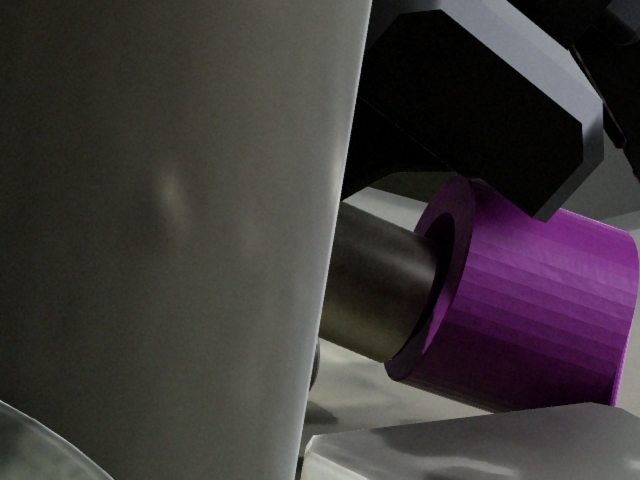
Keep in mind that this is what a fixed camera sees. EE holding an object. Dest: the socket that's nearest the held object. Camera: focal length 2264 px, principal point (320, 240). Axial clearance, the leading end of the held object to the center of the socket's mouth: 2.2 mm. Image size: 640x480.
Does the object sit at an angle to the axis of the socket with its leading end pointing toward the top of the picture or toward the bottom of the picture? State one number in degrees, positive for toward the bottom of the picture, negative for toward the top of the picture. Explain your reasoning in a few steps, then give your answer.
Leading end at (408, 302)
10 mm back along its center line: (373, 287)
If it were straight, that would be at (372, 290)
The difference has a component of 2.9 px toward the top of the picture
At about 3.97 px/mm, that's 2.9 / 3.97 = 0.7 mm
Its rear end leans asin(0.7 / 10) = 4° that way, so its leading end points toward the bottom of the picture
Answer: 4
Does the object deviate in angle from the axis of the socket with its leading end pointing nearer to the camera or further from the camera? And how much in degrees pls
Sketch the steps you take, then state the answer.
If it were straight, the object would be seen about 74° from end-on
It's seen about 72° from end-on
Its rear end leans 74 - 72 = 2° nearer to the camera, so its leading end points further from the camera
Answer: 2 degrees further
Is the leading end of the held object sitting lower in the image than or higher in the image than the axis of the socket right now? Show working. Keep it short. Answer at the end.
Leading end at (408, 302), socket at (426, 276)
Gap along the axis ≈ 2.2 mm
Pushed straight in, it lands at (416, 305)
Its miss has a component of 30.7 px toward the bottom of the picture
Scale that way ≈ 3.95 px/mm
Offset = 30.7 / 3.95 = 7.8 mm
Answer: lower
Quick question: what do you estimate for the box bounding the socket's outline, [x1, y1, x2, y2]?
[398, 212, 454, 340]
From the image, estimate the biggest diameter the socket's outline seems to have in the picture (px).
135
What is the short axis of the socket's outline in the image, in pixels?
38
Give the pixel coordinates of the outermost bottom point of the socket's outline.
(404, 340)
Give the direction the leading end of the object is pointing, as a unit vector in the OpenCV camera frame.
[0.89, 0.38, 0.26]
